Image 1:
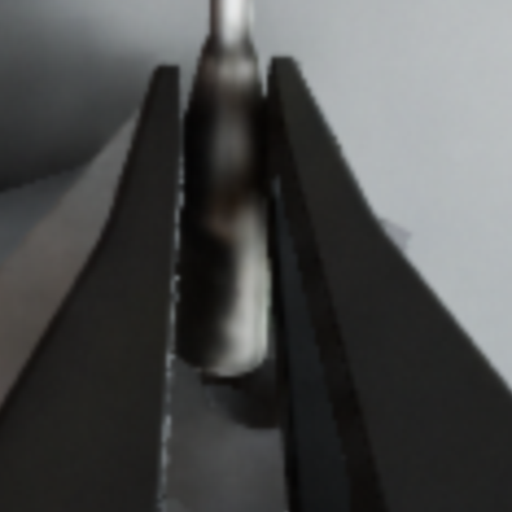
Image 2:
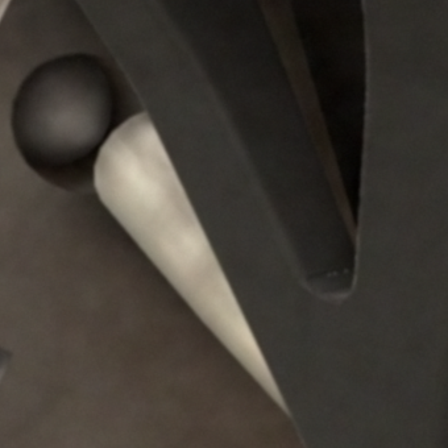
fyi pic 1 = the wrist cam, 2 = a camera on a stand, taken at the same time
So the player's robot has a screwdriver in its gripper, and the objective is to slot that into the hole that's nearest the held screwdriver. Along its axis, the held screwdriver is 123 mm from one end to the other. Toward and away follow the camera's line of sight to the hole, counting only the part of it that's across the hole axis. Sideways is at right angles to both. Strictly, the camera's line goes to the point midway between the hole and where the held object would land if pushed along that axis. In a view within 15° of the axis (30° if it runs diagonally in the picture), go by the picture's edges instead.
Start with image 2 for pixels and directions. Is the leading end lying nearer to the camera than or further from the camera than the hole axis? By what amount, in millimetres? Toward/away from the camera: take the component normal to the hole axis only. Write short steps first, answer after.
Image 2: leading end at [154, 160], hole at [84, 124]
Image 1: leading end at [215, 350], hole at [248, 386]
Let g be the gap along the axis, d the offset away from image 2's camera, and s the offset downward in image 2
s ≈ -0.4 mm
In image 2 it looks 7.5 mm out along the axis: 0.44 g + 0.9 d = 7.5
In image 1 it looks 2.5 mm out along the axis: 0.58 g + 0.1 d + 0.81 s = 2.5
Solving: g = 3.7 mm, d = 6.5 mm
=> Further, 6.5 mm

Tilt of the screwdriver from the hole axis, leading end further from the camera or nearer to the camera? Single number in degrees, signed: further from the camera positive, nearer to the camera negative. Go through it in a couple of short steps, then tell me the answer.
Leading end at [154, 160]
10 mm back along its center line: [210, 223]
If it were straight, that would be at [201, 187]
The difference has a component of 31.2 px further from the camera
At about 9.53 px/mm, that's 31.2 / 9.53 = 3.3 mm
Its back end leans asin(3.3 / 10) = 19° that way, so its leading end points nearer to the camera
=> -19

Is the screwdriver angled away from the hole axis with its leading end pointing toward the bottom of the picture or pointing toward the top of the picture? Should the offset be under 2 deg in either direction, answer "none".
Up
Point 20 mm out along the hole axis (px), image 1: [284, 306]
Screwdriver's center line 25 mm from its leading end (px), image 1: [223, 198]
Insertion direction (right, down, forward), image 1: [-0.23, 0.76, 0.60]
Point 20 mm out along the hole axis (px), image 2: [173, 177]
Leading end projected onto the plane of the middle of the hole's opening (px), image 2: [139, 151]
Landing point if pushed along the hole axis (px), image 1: [210, 363]

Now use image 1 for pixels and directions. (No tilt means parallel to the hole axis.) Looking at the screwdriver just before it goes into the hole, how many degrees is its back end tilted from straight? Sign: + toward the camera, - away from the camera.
-17°

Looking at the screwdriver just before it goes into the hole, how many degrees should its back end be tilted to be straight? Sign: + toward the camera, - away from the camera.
+17°
